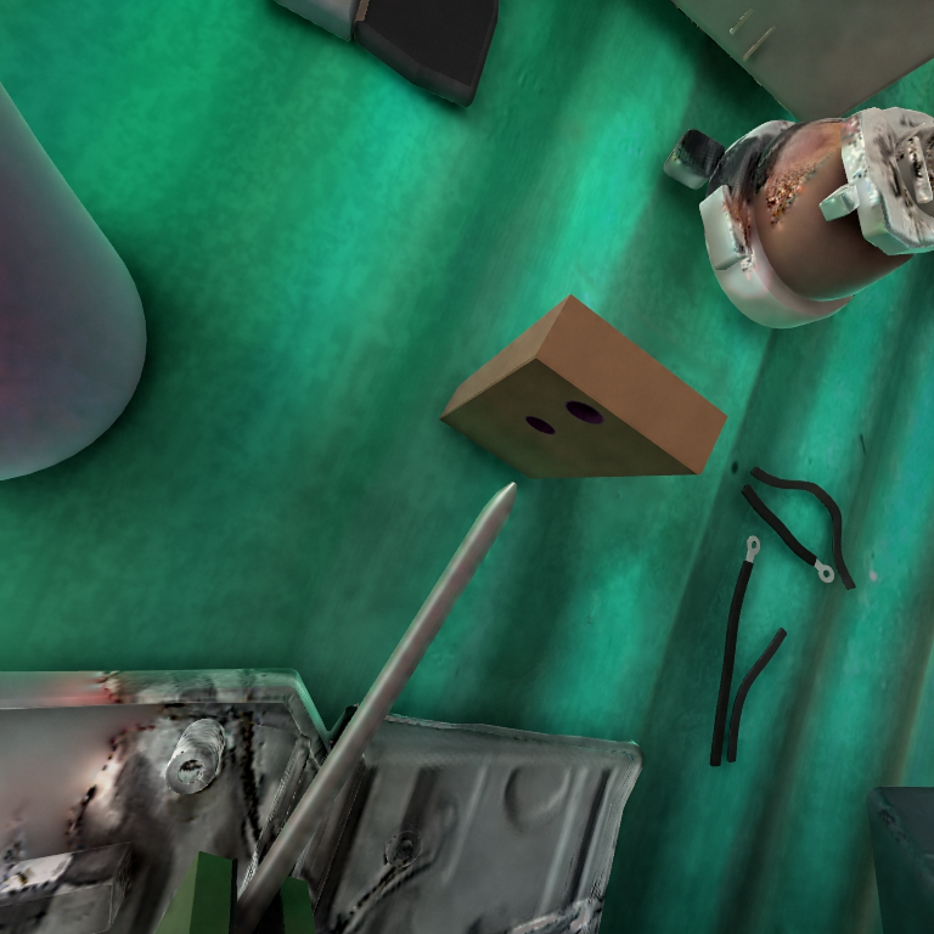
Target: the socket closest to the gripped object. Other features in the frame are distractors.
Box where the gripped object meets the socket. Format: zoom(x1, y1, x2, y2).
zoom(380, 310, 660, 590)
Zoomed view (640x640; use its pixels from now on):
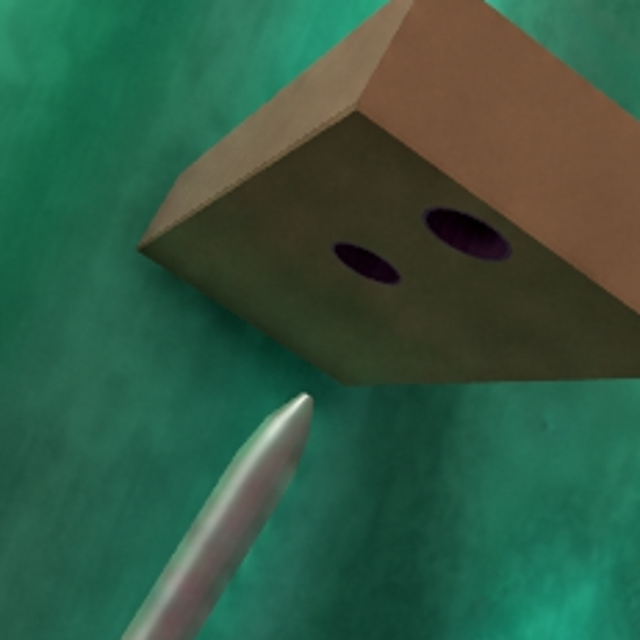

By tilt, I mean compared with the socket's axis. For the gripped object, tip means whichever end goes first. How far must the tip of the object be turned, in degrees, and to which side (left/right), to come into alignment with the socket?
3.5 degrees, left

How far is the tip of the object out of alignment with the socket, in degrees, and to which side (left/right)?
3.5 degrees, right

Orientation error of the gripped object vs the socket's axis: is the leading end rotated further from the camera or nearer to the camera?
nearer

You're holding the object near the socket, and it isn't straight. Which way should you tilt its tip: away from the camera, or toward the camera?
away

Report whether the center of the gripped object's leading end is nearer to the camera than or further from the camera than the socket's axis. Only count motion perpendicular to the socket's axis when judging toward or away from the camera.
nearer

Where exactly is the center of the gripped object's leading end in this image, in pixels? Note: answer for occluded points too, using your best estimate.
(308, 396)

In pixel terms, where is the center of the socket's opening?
(466, 234)

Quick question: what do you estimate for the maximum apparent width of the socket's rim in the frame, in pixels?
88 px

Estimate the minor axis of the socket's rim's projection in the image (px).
35 px

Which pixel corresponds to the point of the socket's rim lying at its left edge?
(426, 214)

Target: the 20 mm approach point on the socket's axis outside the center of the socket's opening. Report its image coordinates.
(373, 410)

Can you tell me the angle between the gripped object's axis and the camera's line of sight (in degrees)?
83.9°

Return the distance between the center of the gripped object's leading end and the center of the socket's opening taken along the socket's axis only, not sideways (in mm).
22.2 mm

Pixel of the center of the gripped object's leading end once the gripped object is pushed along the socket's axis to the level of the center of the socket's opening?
(415, 199)
